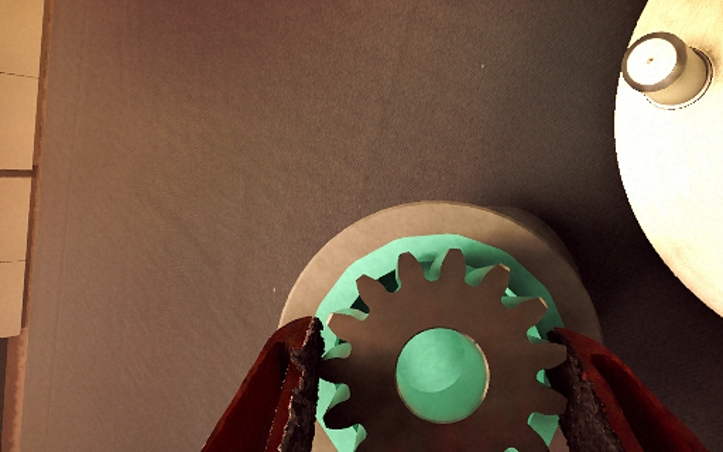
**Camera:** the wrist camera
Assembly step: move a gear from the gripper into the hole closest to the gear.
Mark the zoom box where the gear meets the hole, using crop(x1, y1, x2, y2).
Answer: crop(270, 72, 650, 452)
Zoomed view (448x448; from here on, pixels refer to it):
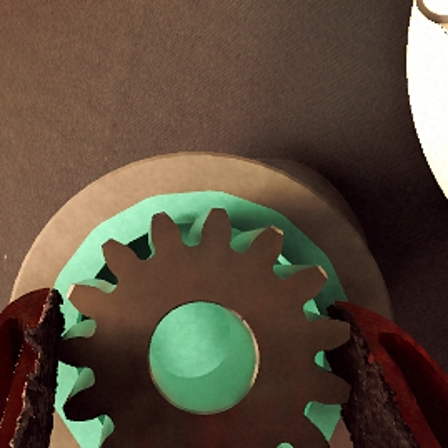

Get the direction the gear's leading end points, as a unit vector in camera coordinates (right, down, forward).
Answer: [0.05, 0.13, 0.99]

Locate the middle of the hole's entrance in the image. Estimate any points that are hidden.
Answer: (197,346)

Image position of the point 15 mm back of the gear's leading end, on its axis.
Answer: (195,346)

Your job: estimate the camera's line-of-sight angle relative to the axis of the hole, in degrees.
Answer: 15

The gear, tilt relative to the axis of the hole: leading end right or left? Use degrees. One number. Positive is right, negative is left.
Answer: 0

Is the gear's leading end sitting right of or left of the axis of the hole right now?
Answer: left

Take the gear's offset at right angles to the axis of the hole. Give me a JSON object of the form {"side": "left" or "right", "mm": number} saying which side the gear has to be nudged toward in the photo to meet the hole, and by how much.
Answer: {"side": "right", "mm": 2}

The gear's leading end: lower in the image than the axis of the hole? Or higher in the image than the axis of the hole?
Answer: higher

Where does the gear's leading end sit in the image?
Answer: (188,334)

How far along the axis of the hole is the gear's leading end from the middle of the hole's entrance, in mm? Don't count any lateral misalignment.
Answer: Unclear from nearly end-on: roughly 5 to 18 mm. A look from the side would settle it.

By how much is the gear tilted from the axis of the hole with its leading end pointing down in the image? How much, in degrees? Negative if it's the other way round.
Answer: 6

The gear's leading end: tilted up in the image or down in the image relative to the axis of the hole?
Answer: down

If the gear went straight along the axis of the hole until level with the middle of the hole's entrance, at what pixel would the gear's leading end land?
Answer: (185,326)

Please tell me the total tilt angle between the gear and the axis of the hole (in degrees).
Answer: 6
